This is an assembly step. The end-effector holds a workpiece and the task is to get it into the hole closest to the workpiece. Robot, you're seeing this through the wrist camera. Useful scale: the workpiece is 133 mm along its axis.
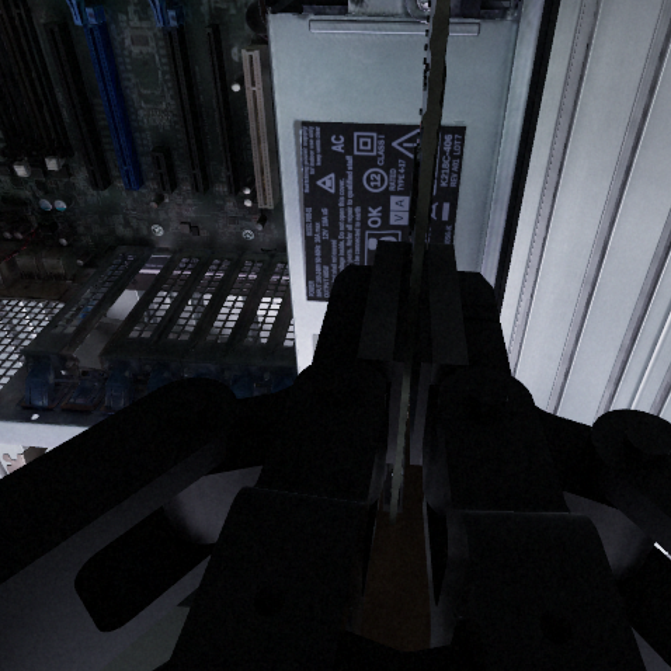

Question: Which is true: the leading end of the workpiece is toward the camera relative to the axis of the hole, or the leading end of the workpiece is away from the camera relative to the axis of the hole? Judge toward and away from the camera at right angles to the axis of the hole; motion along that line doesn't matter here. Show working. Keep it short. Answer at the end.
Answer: Leading end at (394, 473), hole at (394, 456)
Gap along the axis ≈ 4.1 mm
Pushed straight in, it lands at (394, 482)
Its miss has a component of 26.2 px toward the camera
Scale that way ≈ 2.82 px/mm
Offset = 26.2 / 2.82 = 9.3 mm
=> Toward

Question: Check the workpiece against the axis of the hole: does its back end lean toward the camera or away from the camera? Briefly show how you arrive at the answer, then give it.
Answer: Leading end at (394, 473)
50 mm back along its center line: (406, 340)
If it were straight, that would be at (403, 326)
The difference has a component of 13.0 px toward the camera
At about 2.81 px/mm, that's 13.0 / 2.81 = 4.6 mm
Its back end leans asin(4.6 / 50) = 5° that way, so its leading end points away from the camera
=> Toward
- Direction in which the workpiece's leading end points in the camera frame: [-0.02, 0.74, 0.67]
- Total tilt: 5°
